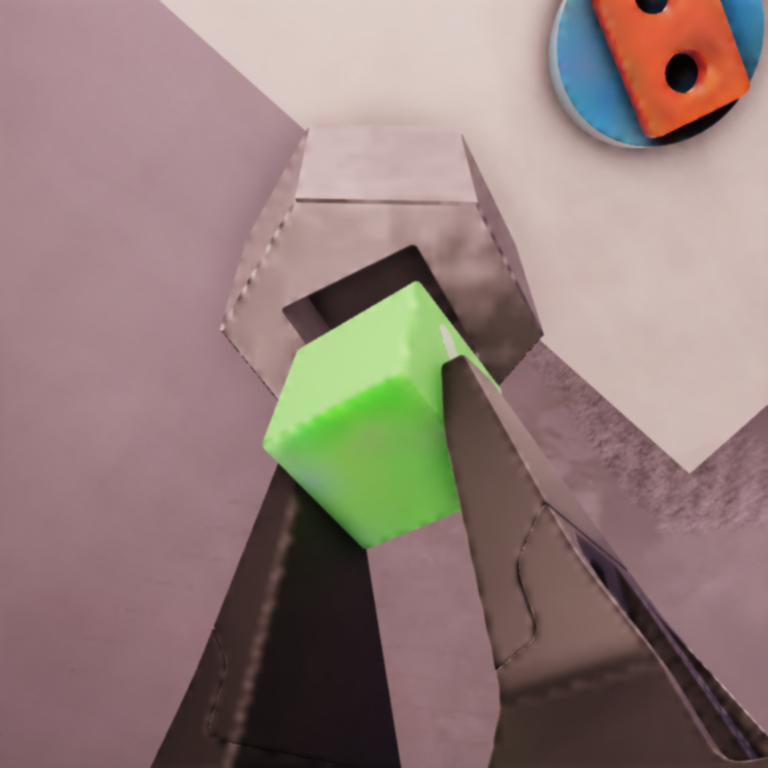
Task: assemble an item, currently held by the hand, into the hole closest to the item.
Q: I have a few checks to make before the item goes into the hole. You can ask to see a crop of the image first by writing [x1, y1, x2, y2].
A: [200, 60, 650, 510]
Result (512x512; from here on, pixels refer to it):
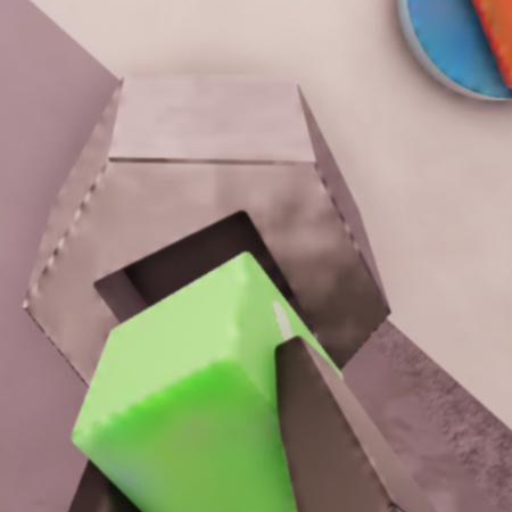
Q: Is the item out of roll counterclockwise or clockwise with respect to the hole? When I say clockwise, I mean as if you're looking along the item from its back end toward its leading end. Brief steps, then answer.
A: Across its leading end, its midline runs from (160, 387) to (298, 314)
Matched to the hole, that would run from (154, 379) to (304, 323)
So it's rolled about 8° counterclockwise
So: counterclockwise
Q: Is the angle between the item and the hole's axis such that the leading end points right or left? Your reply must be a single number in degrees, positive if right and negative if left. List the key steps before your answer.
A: Leading end at (226, 352)
20 mm back along its center line: (212, 433)
If it were straight, that would be at (230, 436)
The difference has a component of 17.9 px left
At about 7.1 px/mm, that's 17.9 / 7.1 = 2.5 mm
Its back end leans asin(2.5 / 20) = 7° that way, so its leading end points right
So: 7
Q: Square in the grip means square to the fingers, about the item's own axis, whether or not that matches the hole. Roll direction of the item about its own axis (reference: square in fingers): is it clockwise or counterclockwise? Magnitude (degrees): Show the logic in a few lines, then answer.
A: Across its leading end, its midline runs from (160, 387) to (298, 314)
Square in the fingers, that would run from (159, 385) to (299, 315)
So it's rolled about 1° counterclockwise
So: counterclockwise, 1 degree
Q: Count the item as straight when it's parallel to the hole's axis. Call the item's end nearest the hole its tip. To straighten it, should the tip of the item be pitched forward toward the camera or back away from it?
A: The tip should be pitched forward toward the camera.
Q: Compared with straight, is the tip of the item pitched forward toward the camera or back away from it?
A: The tip is pitched back away from the camera.
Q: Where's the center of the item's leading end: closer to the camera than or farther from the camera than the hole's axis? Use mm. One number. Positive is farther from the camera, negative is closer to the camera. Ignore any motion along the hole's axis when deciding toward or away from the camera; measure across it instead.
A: -3.2
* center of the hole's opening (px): (207, 311)
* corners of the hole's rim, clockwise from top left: (90, 283), (244, 207), (319, 338), (176, 399)
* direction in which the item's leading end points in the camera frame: [0.12, -0.58, 0.80]
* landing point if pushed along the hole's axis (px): (224, 295)
